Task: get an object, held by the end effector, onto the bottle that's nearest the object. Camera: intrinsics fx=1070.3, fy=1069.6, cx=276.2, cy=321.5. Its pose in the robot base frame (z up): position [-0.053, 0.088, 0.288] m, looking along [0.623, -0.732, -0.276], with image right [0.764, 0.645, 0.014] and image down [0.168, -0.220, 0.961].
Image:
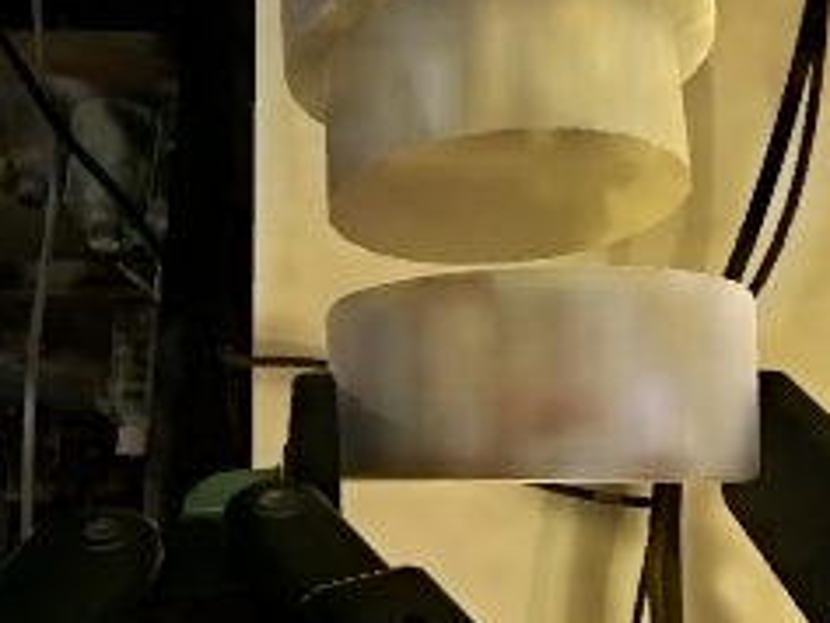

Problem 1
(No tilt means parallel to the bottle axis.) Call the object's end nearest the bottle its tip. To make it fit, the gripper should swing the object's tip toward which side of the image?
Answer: Left
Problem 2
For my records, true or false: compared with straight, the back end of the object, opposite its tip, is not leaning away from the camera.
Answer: False
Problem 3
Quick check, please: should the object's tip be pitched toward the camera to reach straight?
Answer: No
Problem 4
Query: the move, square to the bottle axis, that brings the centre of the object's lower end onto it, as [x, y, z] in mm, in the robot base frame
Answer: [-1.4, -2.5, 0.0]
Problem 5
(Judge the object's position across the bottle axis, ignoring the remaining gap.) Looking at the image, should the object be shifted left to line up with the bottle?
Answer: Yes
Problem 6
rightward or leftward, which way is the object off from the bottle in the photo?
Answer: rightward
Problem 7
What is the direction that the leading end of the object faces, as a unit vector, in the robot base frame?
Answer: [-0.07, 0.11, -0.99]
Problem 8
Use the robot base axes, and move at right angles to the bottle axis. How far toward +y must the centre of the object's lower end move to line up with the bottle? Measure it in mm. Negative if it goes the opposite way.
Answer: -2.5
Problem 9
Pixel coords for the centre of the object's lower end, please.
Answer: (530, 304)
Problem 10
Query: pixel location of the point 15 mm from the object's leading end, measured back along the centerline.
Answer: (534, 403)
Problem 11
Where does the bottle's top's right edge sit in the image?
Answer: (694, 188)
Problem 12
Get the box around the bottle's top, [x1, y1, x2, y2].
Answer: [328, 127, 690, 265]
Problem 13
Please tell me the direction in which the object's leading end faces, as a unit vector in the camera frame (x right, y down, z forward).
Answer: [0.00, -0.99, 0.15]
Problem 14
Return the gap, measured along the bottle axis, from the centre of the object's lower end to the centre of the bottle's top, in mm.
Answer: 16.0
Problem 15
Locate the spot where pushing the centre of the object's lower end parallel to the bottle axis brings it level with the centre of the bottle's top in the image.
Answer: (522, 205)
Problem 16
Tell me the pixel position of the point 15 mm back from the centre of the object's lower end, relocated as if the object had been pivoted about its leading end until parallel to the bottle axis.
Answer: (539, 401)
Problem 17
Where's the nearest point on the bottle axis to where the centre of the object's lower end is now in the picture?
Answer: (511, 306)
